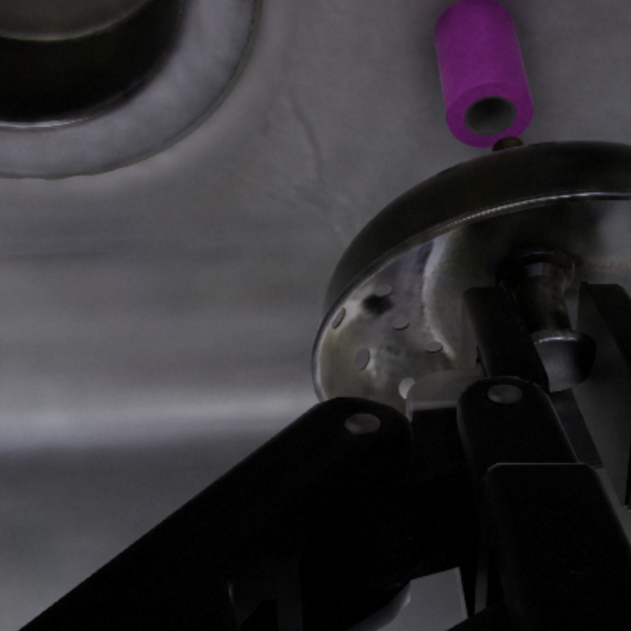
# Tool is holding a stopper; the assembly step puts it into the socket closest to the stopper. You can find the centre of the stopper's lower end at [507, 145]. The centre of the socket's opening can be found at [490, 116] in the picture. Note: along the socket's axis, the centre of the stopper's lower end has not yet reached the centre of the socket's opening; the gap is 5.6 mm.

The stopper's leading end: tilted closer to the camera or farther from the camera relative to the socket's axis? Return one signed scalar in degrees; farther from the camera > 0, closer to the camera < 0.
0

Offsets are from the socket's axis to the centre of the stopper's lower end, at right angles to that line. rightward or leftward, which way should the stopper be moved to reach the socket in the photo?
leftward

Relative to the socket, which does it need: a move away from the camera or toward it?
toward

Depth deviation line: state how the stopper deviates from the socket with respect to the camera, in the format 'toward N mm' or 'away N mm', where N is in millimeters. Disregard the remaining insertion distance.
away 4 mm

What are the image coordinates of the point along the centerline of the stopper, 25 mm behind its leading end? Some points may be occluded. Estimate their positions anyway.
[527, 241]

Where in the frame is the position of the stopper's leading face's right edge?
[525, 142]

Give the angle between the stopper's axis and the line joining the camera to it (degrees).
44

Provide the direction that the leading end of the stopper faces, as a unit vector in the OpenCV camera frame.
[-0.04, -0.78, 0.63]

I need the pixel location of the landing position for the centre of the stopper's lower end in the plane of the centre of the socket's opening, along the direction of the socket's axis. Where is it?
[503, 126]
